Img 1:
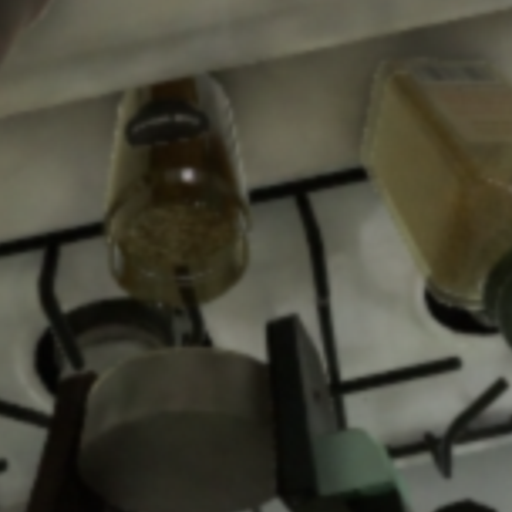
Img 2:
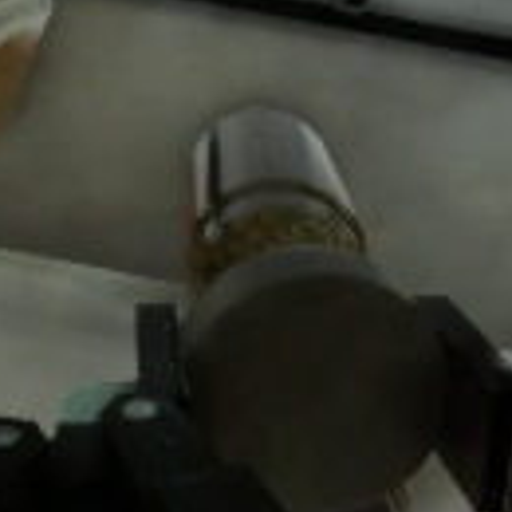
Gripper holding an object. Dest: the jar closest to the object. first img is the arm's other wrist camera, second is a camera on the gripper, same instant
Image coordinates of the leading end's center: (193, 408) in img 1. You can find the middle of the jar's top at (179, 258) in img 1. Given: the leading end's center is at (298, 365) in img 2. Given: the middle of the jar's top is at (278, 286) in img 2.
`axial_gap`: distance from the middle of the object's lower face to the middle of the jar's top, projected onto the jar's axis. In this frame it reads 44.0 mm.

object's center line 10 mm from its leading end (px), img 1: (191, 454)
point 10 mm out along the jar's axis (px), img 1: (180, 283)
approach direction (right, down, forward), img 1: [-0.12, -0.51, 0.85]
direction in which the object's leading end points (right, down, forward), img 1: [-0.04, -0.59, 0.81]
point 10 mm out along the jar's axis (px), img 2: (281, 306)
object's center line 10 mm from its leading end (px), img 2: (310, 392)
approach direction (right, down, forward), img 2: [0.11, -0.33, 0.94]
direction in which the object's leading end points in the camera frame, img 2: [0.01, -0.28, 0.96]
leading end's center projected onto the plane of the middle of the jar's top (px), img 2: (279, 267)
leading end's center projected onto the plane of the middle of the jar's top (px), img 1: (186, 269)
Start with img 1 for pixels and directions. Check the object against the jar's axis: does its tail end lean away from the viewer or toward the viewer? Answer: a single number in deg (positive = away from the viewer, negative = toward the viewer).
5
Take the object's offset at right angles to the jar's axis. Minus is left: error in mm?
1.8 mm
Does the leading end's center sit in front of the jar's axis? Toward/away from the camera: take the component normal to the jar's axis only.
no
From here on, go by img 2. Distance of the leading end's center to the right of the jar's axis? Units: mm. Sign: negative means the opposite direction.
1.0
